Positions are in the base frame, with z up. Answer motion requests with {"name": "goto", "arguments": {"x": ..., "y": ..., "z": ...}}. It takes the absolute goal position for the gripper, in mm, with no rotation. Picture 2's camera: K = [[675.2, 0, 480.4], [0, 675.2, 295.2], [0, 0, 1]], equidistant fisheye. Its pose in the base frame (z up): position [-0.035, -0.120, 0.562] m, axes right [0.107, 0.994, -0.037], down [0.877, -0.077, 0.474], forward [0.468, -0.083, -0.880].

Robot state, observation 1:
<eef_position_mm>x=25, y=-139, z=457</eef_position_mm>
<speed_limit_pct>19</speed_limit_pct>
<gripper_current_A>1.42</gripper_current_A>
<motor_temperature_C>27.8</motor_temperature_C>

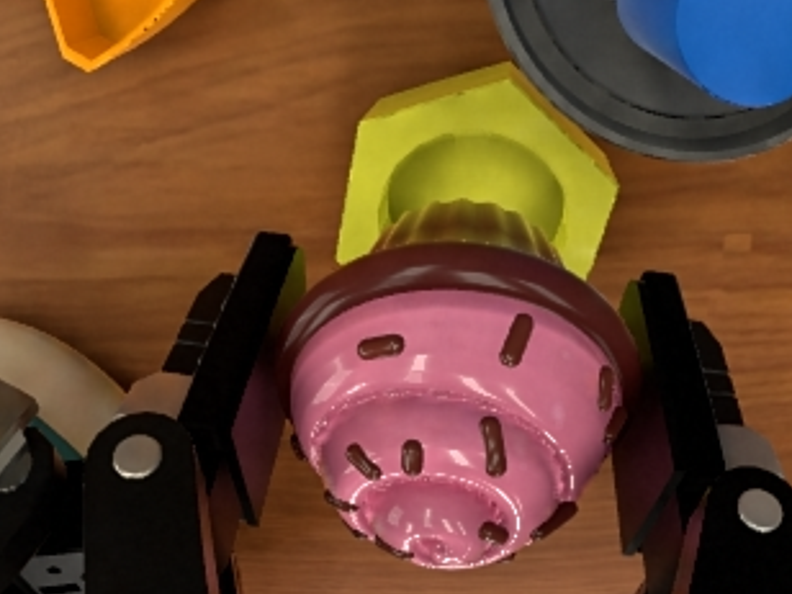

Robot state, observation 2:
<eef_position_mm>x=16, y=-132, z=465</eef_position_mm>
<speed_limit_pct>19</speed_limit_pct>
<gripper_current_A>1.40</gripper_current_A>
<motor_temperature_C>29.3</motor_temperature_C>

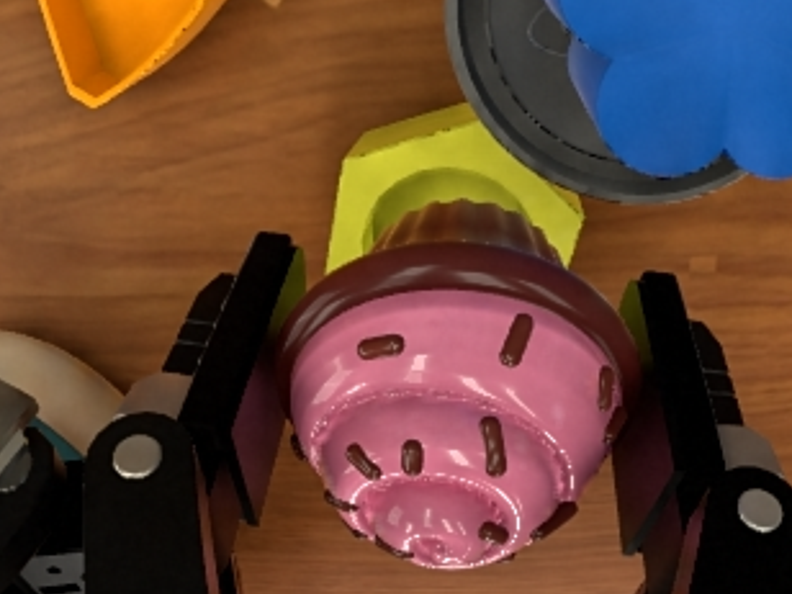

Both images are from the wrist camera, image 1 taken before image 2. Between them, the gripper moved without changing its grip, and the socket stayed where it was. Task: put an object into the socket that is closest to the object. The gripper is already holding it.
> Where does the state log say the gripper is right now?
x=16, y=-132, z=465
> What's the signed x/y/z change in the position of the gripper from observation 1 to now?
x=-9, y=7, z=8
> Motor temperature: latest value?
29.3 C
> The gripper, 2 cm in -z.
{"name": "goto", "arguments": {"x": 16, "y": -132, "z": 445}}
